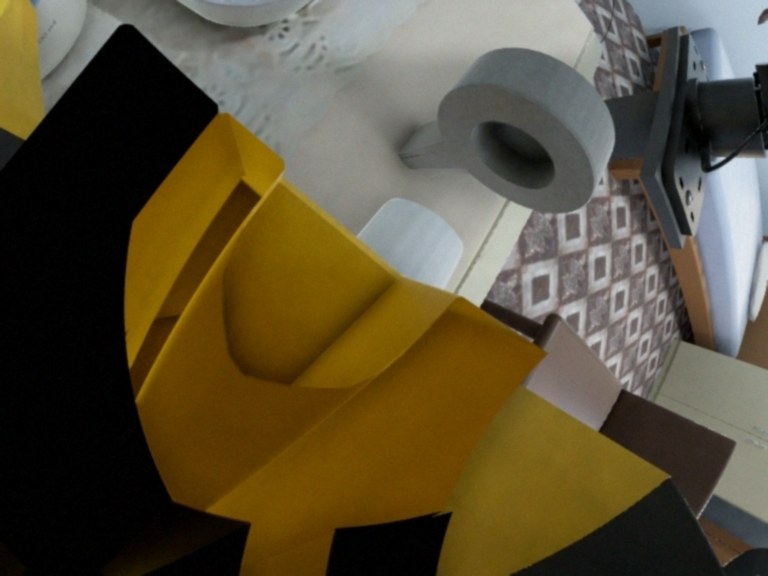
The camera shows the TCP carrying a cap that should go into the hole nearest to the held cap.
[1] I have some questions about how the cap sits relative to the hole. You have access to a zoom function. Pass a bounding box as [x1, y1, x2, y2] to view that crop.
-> [370, 50, 660, 340]
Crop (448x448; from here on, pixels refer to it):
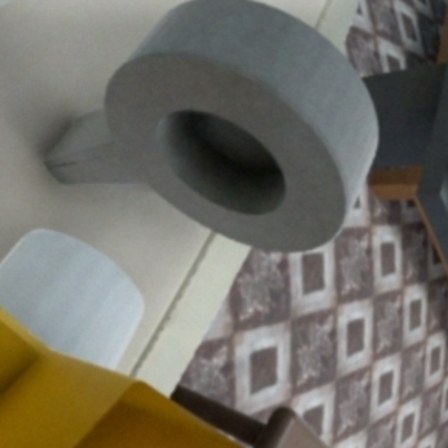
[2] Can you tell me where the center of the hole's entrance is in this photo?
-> [219, 165]
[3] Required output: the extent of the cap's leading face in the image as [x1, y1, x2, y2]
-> [26, 224, 147, 316]
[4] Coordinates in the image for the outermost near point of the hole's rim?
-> [246, 130]
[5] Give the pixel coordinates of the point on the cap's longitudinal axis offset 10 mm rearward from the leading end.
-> [47, 329]
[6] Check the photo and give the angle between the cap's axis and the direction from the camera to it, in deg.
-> 68°
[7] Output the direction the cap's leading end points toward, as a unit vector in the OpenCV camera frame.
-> [0.55, -0.82, 0.16]
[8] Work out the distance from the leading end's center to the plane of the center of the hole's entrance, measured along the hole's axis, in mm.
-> 25.4 mm
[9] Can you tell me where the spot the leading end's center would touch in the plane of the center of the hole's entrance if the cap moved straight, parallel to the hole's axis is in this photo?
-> [171, 147]
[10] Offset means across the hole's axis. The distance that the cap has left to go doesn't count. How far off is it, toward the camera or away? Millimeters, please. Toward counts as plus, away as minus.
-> -3.4 mm
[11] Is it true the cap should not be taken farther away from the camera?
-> Yes
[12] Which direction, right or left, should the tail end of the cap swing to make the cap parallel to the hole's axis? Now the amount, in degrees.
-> left, 1°
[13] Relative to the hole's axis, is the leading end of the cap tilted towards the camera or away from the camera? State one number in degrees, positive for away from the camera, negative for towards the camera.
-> 5
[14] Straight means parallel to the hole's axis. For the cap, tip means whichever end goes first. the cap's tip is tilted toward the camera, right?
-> no
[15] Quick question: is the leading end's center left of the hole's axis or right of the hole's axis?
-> left
